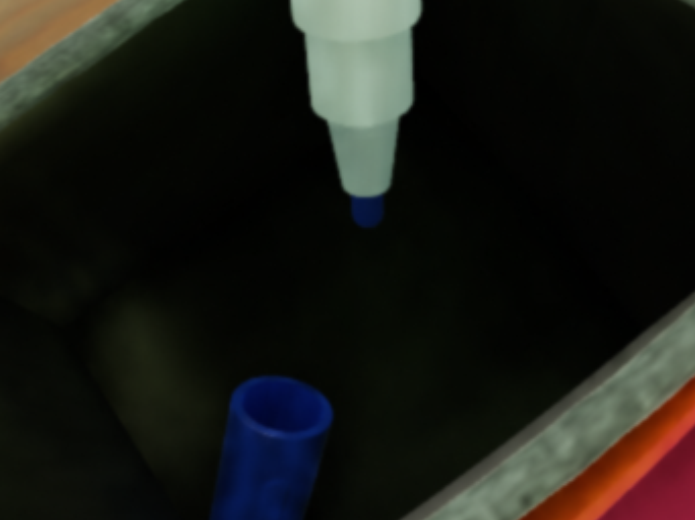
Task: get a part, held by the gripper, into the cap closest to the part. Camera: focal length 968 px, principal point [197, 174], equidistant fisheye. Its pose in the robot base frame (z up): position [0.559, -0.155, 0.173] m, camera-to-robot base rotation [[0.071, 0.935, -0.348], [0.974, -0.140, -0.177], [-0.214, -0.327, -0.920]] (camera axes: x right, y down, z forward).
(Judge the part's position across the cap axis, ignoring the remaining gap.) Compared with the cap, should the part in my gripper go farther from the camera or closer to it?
It should go farther from the camera.
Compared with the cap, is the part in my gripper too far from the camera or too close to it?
It's too close to the camera.
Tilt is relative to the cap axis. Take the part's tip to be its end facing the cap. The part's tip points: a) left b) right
b
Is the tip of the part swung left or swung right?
It's swung right.
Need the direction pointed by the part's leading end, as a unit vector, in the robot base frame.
[0.58, -0.08, -0.81]
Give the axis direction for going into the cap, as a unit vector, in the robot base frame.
[0.70, -0.33, -0.64]
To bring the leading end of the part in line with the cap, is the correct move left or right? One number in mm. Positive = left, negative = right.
+6
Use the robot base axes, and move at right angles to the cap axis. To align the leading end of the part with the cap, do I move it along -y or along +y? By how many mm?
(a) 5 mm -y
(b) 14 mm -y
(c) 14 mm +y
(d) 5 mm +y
a
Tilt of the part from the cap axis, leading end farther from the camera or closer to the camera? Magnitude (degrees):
farther, 14 degrees
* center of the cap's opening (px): [282, 405]
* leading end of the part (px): [368, 221]
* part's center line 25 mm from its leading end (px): [359, 45]
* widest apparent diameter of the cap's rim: 83 px
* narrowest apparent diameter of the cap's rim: 49 px
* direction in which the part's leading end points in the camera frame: [0.14, 0.82, 0.55]
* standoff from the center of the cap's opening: 33 mm
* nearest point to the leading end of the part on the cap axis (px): [327, 204]
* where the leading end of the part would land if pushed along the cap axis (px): [318, 423]
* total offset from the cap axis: 6 mm
